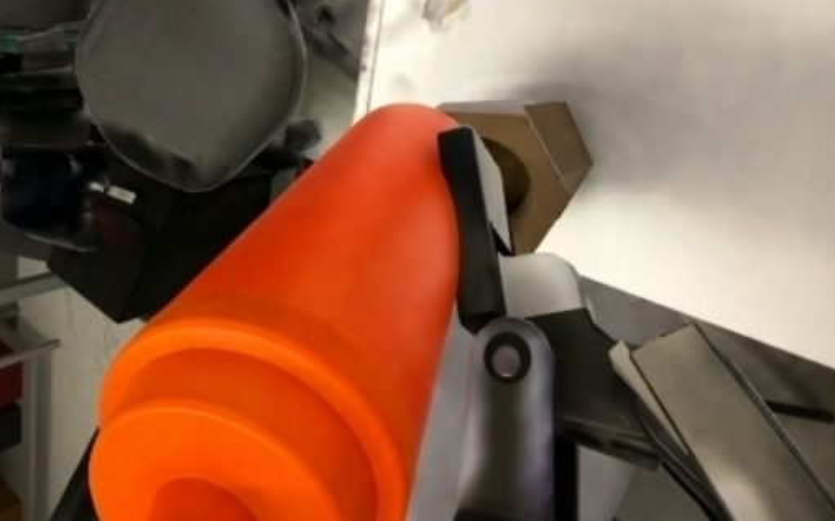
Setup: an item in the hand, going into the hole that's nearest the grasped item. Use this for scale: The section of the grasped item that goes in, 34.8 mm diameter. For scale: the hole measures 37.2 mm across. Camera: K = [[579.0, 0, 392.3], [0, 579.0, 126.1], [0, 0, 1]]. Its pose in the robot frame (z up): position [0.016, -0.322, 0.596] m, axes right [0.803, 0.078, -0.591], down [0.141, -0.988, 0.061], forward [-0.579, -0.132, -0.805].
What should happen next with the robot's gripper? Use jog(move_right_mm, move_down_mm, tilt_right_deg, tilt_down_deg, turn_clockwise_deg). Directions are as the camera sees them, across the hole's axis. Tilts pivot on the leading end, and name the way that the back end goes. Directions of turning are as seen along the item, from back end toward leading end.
jog(12.3, 16.3, 2, -10, 0)
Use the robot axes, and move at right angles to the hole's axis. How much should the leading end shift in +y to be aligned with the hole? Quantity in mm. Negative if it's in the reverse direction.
-15.2
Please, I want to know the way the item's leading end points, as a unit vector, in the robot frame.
[-0.40, 0.17, -0.90]
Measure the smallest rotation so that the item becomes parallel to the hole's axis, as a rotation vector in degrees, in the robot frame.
[-9, 1, 4]
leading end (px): (410, 170)
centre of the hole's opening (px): (473, 194)
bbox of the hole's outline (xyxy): [416, 136, 532, 250]
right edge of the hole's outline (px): (533, 196)
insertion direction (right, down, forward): [0.20, -0.11, 0.97]
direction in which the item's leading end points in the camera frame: [0.23, -0.28, 0.93]
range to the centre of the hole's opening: 18.9 cm
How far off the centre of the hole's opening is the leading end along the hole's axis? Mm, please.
Hard to tell from nearly end-on: roughly 35 to 55 mm. A look from the side would settle it.
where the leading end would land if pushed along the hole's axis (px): (435, 142)
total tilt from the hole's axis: 10.1 degrees
